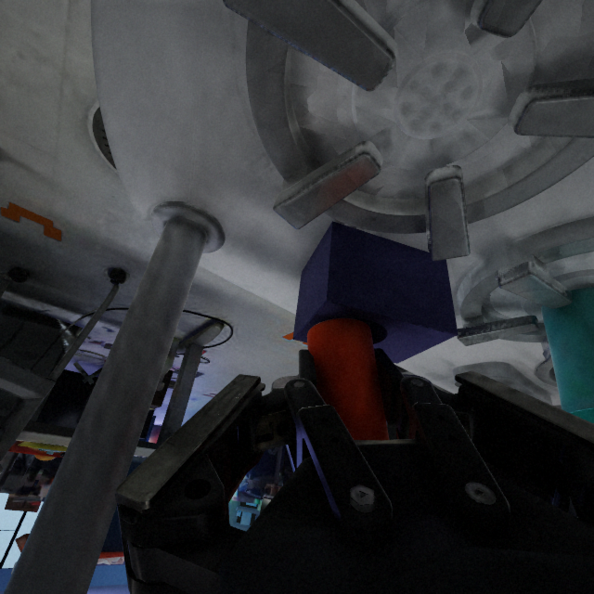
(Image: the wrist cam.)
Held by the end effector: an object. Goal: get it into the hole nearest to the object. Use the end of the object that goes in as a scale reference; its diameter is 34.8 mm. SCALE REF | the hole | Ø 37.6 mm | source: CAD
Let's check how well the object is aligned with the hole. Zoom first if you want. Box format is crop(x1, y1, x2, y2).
crop(250, 250, 470, 470)
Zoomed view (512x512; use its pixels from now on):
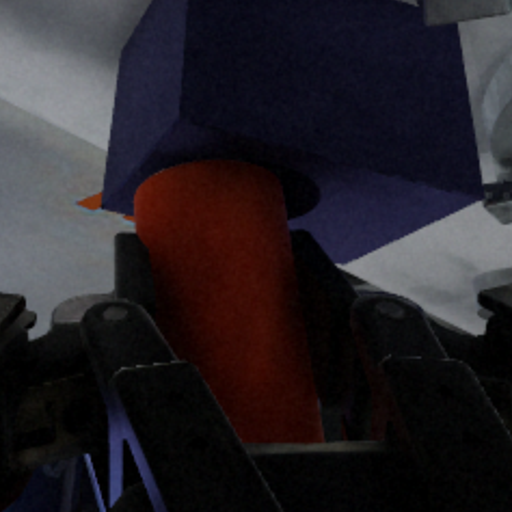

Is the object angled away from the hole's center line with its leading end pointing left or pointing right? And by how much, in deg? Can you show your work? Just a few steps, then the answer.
Leading end at (206, 191)
50 mm back along its center line: (231, 418)
If it were straight, that would be at (194, 418)
The difference has a component of 36.5 px right
At about 5.05 px/mm, that's 36.5 / 5.05 = 7.2 mm
Its back end leans asin(7.2 / 50) = 8° that way, so its leading end points left
So: left, 8°

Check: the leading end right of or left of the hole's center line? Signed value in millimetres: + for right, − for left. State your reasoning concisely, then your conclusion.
Leading end at (206, 191), hole at (241, 194)
Gap along the axis ≈ 2.5 mm
Pushed straight in, it lands at (207, 181)
Its miss has a component of 34.3 px left
Scale that way ≈ 4.2 px/mm
Offset = 34.3 / 4.2 = 8.2 mm
So: -8.2

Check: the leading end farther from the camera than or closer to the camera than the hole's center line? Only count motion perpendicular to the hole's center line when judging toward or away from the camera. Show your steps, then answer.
Leading end at (206, 191), hole at (241, 194)
Gap along the axis ≈ 2.5 mm
Pushed straight in, it lands at (207, 181)
Its miss has a component of 11.3 px closer to the camera
Scale that way ≈ 1.75 px/mm
Offset = 11.3 / 1.75 = 6.5 mm
So: closer

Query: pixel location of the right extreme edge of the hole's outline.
(320, 199)

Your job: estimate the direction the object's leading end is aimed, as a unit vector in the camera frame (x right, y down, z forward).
[-0.03, -0.85, 0.53]

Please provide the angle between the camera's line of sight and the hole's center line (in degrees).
66°
